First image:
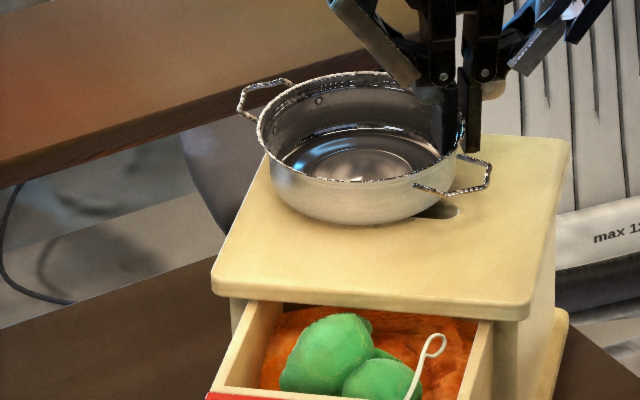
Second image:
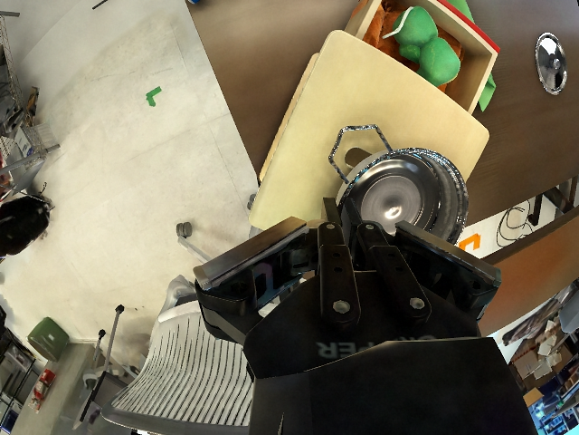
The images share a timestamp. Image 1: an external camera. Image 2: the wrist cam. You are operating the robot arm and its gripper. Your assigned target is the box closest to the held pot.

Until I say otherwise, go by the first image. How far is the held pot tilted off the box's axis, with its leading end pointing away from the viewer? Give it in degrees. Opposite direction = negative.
3
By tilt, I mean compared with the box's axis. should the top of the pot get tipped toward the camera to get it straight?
no
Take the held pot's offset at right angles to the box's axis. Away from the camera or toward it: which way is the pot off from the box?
away
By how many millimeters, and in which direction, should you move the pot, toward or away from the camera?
22 mm toward the camera
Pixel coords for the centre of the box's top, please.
(396, 205)
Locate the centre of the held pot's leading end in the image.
(363, 177)
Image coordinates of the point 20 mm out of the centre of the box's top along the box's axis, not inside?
(395, 168)
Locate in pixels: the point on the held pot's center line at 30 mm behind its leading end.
(361, 125)
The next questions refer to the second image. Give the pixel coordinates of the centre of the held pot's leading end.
(391, 206)
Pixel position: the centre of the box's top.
(381, 173)
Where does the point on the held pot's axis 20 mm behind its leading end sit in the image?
(401, 217)
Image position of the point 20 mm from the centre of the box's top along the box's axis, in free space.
(391, 183)
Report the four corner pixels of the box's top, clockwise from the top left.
(333, 25), (492, 133), (401, 279), (245, 223)
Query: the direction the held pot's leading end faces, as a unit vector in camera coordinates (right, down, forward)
[-0.02, -0.42, 0.91]
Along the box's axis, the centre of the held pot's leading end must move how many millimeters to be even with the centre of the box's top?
3 mm
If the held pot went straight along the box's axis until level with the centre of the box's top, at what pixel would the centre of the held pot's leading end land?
(390, 205)
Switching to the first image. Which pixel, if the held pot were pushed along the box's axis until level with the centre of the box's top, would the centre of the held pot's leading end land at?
(363, 182)
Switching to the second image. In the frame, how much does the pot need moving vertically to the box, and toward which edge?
25 mm, toward the top edge
